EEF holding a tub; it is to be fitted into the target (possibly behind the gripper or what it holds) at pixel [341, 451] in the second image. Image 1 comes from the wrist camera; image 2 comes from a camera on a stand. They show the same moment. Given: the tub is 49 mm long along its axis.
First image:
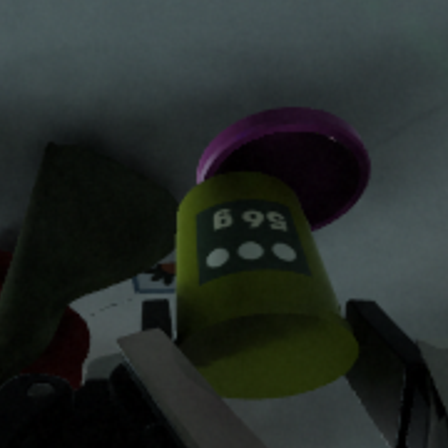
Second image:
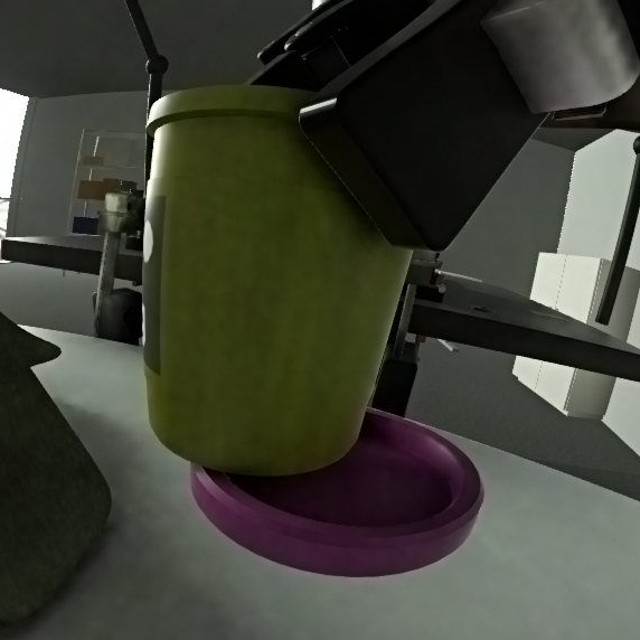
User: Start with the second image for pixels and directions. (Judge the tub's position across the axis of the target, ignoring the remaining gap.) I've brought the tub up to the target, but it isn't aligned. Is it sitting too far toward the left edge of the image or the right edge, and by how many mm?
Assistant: The left edge, 16 mm
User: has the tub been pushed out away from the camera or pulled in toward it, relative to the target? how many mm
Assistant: pushed out away from the camera, 5 mm
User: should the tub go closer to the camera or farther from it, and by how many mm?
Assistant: closer to the camera, 5 mm
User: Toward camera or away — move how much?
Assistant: 5 mm toward the camera.
